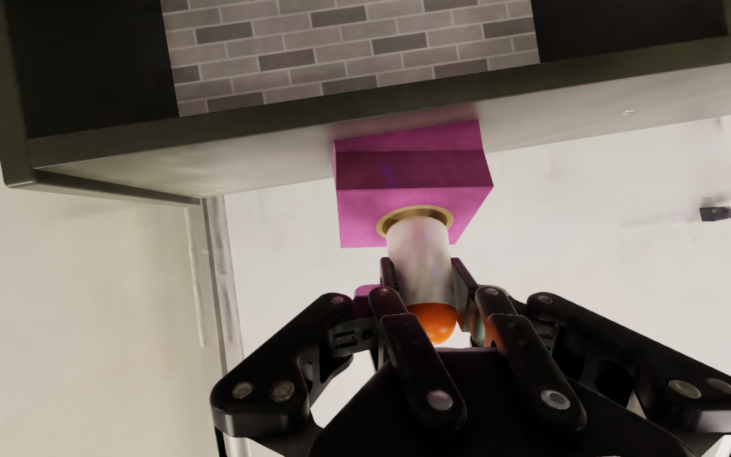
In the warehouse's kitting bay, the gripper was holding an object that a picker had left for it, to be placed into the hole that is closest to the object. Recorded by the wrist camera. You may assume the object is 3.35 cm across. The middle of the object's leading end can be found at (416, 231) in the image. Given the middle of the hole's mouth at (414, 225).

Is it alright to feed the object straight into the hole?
No. Tilt the object's tail end 6° away from the camera, pivoting on its leading end. Then push it straight in.
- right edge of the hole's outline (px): (447, 220)
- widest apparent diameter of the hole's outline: 66 px
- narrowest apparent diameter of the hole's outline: 30 px
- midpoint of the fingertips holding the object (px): (417, 273)
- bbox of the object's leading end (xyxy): [387, 214, 445, 246]
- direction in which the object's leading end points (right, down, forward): [-0.01, -0.83, 0.55]
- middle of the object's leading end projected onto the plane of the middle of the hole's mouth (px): (415, 225)
